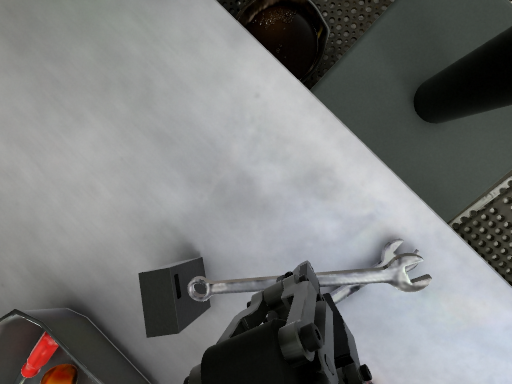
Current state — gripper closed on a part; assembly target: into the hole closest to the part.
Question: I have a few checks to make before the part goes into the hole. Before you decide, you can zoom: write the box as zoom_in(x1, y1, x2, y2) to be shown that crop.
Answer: zoom_in(140, 220, 270, 350)
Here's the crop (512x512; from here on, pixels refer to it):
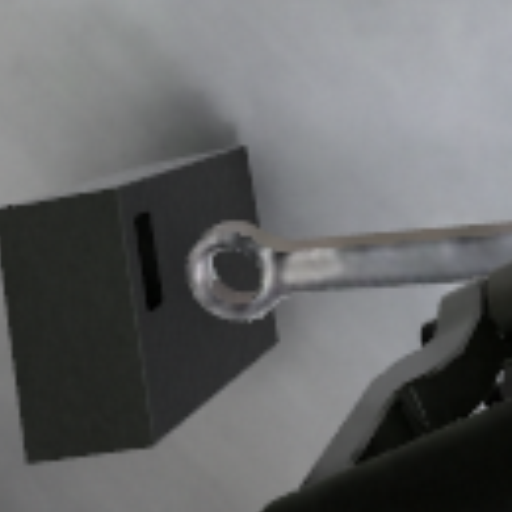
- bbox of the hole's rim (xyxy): [133, 209, 163, 313]
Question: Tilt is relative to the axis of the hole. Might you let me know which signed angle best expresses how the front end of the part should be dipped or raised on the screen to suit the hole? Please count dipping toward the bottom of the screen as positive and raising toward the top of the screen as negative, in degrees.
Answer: +5°
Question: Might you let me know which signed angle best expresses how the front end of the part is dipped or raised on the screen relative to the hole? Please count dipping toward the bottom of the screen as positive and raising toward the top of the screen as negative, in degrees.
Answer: -5°
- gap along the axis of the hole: 14.5 mm
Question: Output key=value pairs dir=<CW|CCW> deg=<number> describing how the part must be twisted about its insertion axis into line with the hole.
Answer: dir=CW deg=18
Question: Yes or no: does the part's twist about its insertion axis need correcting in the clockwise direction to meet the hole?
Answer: Yes
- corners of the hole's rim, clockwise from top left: (133, 216), (149, 209), (163, 303), (147, 313)
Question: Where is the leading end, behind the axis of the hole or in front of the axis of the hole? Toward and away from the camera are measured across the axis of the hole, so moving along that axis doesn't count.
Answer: in front
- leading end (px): (192, 274)
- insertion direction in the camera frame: [-0.96, 0.22, 0.19]
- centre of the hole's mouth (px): (148, 260)
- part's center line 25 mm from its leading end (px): (313, 265)
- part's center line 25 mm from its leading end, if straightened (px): (313, 253)
